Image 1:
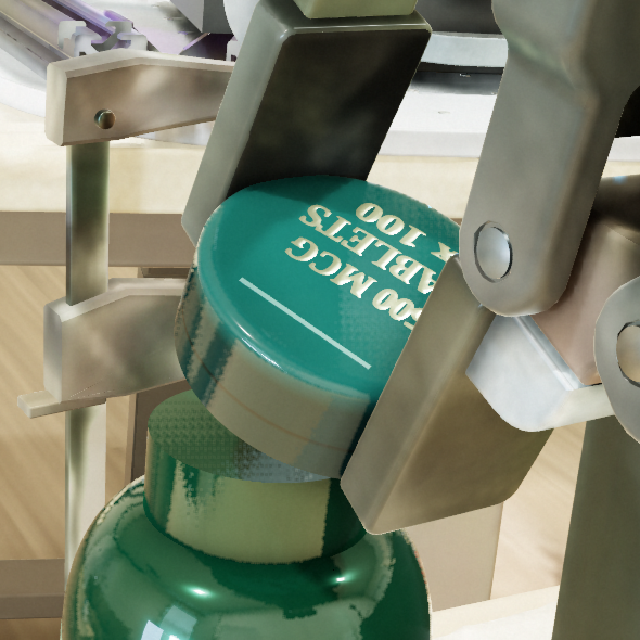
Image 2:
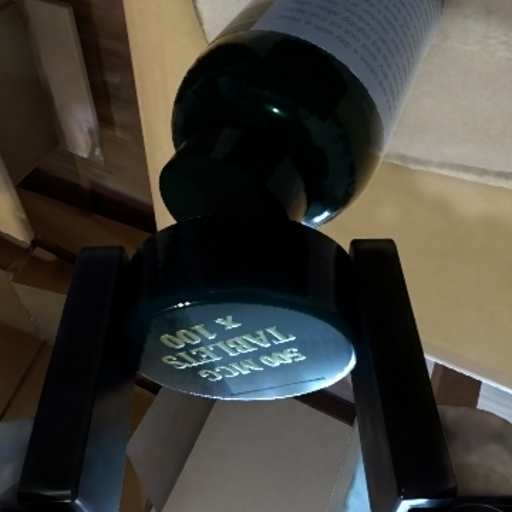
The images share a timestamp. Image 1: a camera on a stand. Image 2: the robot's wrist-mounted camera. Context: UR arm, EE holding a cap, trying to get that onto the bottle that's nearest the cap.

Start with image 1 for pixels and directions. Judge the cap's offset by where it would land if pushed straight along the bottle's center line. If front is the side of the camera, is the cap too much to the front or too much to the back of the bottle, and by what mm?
Too much to the front, 8.2 mm.
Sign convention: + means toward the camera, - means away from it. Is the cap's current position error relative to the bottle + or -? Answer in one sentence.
The error is +.
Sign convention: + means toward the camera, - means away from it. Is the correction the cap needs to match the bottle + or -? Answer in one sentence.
The correction is -.
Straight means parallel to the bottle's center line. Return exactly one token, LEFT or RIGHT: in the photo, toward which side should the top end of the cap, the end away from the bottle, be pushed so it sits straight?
LEFT
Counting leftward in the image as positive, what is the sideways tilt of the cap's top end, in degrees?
-11°
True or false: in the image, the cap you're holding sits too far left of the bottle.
False
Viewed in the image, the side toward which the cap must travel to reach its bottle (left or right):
Left
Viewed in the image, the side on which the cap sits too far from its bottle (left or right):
Right
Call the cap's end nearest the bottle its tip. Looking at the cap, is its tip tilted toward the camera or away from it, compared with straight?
away
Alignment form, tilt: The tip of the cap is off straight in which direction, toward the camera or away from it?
The tip is off straight by 21° away from the camera.
